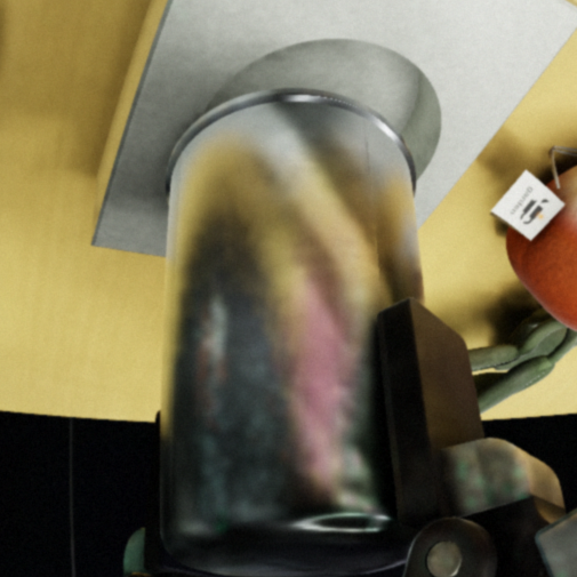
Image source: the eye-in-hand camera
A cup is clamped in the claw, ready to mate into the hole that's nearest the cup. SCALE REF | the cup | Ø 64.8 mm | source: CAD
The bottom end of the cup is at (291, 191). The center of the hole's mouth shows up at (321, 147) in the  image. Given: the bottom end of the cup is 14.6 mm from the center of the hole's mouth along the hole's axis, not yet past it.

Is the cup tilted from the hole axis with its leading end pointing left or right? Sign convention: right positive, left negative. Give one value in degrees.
8

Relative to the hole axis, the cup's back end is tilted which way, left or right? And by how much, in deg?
left, 8 degrees

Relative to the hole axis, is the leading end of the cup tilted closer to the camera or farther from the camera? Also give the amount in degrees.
farther, 2 degrees
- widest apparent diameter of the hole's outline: 252 px
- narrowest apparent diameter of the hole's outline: 186 px
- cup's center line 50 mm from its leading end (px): (296, 361)
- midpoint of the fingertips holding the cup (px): (298, 365)
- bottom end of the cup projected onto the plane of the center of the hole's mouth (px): (282, 154)
